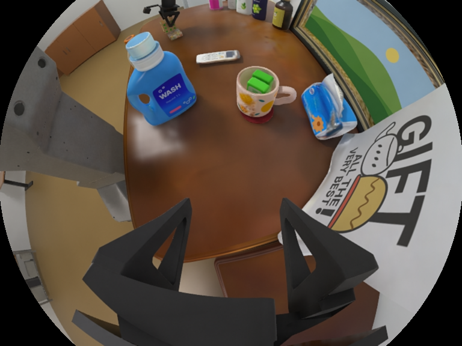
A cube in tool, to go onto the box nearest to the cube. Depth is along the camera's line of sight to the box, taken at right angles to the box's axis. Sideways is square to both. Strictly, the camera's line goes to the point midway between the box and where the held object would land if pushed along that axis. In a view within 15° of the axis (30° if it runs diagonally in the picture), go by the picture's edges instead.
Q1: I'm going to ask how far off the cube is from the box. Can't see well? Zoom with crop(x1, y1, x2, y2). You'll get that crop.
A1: crop(130, 0, 230, 100)
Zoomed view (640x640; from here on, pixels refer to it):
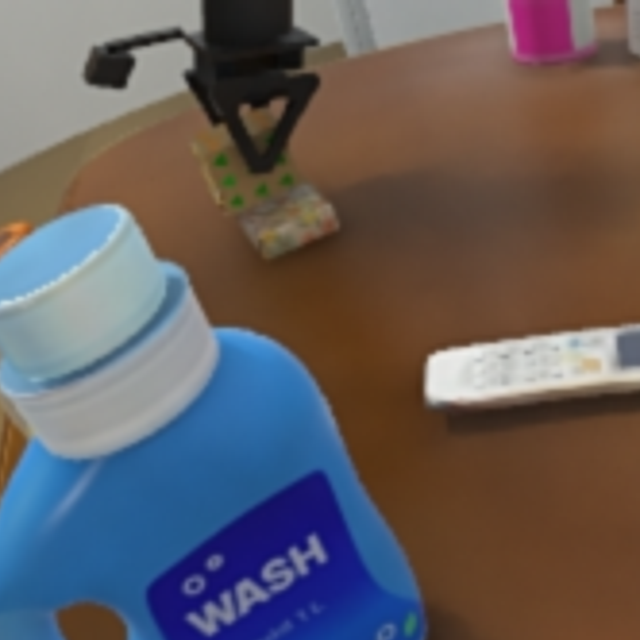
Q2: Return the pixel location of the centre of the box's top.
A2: [274, 198]
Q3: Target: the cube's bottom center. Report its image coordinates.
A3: [256, 190]
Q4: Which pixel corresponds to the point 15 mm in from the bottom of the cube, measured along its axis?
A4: [250, 173]
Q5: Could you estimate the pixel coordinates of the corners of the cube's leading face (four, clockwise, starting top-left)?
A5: [212, 195], [283, 164], [303, 185], [228, 217]
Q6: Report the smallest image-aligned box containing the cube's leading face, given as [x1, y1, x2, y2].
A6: [212, 164, 303, 217]
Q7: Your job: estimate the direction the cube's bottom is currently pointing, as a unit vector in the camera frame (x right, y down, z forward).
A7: [0.05, 0.20, 0.98]
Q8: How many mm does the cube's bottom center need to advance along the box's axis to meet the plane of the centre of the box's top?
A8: Can't tell exactly at this size: about 0 to 45 mm. A closer look would settle it.
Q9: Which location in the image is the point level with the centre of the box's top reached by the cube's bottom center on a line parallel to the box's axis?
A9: [259, 196]
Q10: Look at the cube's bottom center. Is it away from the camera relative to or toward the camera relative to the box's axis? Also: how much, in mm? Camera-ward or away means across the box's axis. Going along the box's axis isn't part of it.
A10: Unclear from this view: probably between 12.0 mm toward and 18.0 mm away. I'd look again from closer, or from another side.
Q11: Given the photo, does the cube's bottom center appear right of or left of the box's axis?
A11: left
